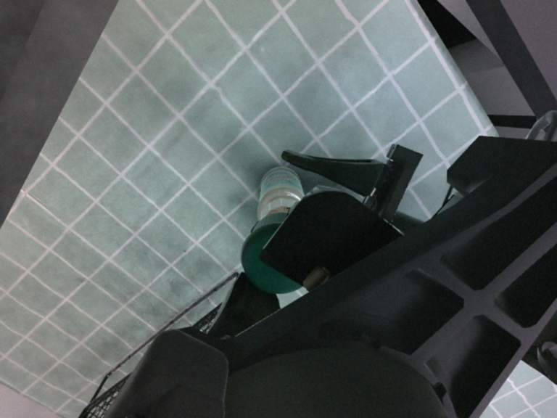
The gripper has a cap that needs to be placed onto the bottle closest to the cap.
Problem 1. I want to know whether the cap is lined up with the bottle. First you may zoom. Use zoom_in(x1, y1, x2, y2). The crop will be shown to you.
zoom_in(220, 170, 340, 290)
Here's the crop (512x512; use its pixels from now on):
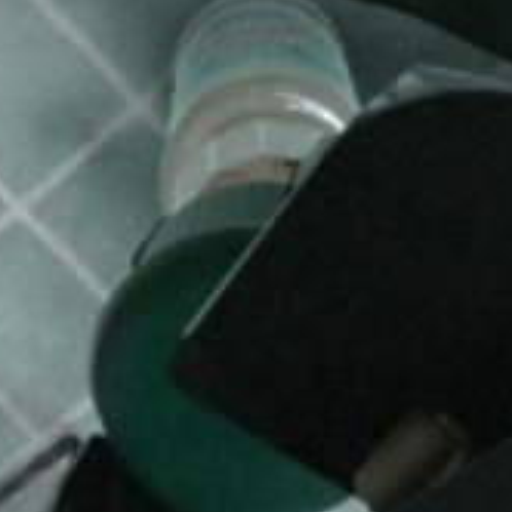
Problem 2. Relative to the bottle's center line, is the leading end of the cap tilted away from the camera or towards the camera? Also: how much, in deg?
2° away
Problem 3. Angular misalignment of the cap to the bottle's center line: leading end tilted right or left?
right
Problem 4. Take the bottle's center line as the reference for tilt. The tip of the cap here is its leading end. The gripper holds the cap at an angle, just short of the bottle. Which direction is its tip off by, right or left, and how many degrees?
Right, 4 degrees
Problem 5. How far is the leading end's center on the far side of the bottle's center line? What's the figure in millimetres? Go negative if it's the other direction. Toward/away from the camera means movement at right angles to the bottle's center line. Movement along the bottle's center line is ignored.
-2
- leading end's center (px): [263, 302]
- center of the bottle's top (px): [274, 248]
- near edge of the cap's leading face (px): [253, 180]
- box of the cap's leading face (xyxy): [135, 180, 393, 417]
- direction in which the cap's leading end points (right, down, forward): [0.05, -0.31, 0.95]
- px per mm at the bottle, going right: 6.9
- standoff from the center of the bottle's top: 21 mm
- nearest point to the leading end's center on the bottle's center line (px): [280, 315]
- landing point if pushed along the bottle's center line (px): [259, 237]
